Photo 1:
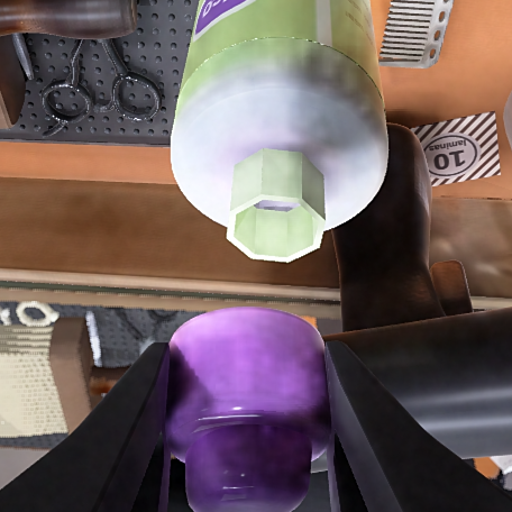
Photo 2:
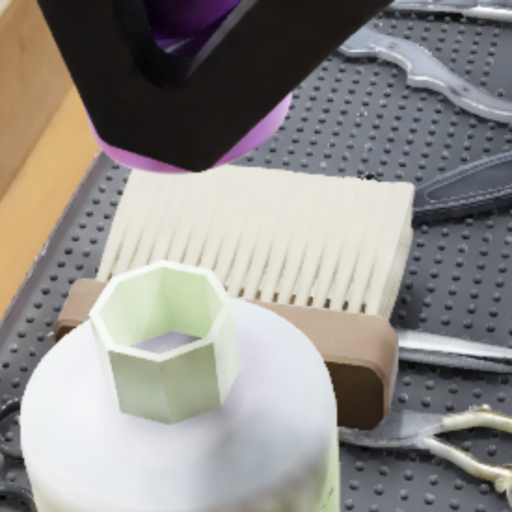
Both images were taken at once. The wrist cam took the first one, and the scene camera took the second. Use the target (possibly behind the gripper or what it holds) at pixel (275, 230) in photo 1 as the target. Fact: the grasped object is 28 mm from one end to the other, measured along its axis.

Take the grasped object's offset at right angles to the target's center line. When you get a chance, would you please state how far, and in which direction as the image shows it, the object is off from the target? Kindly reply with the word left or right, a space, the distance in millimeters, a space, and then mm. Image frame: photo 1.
left 4.5 mm
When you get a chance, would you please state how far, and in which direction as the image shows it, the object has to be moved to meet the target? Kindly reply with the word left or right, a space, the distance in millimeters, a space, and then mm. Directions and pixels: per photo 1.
right 4.5 mm
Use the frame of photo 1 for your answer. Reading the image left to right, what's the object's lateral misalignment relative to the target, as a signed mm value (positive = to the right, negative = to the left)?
-4.5 mm
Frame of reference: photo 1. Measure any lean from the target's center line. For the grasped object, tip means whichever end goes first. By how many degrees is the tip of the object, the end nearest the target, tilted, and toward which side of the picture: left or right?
5° to the left
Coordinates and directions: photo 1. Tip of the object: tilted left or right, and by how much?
Left by 5°
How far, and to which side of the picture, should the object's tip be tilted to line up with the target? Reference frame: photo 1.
5° to the right
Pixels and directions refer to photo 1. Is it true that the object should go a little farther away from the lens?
Yes
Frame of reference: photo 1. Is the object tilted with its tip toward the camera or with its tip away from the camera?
It's tilted 4° with its tip toward the camera.
